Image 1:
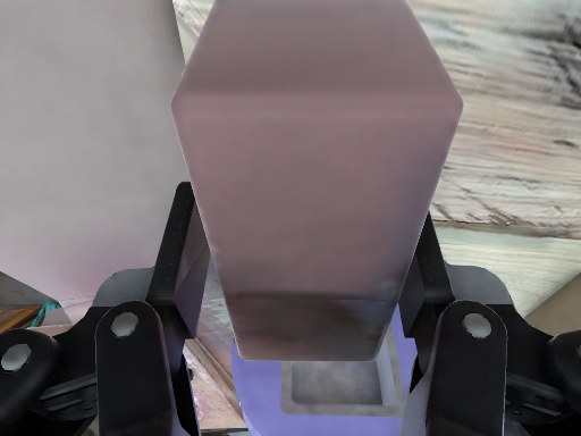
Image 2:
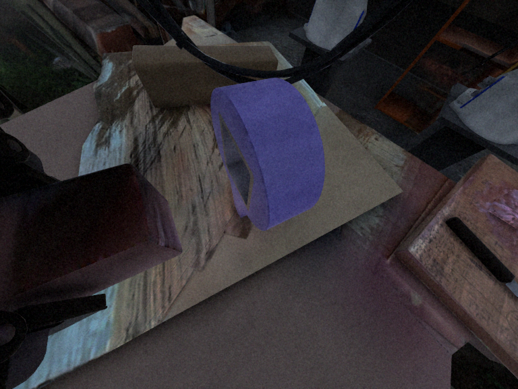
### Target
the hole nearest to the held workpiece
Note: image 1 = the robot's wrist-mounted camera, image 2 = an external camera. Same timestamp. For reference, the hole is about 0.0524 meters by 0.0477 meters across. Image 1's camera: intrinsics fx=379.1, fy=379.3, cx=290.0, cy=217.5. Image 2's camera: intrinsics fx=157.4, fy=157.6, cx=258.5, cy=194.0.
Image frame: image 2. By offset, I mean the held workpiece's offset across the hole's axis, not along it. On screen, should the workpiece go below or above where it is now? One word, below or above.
above
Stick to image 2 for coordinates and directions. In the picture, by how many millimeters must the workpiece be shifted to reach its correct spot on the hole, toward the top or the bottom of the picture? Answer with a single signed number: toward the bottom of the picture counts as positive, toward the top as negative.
-12 mm
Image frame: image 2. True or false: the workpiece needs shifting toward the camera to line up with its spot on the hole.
False
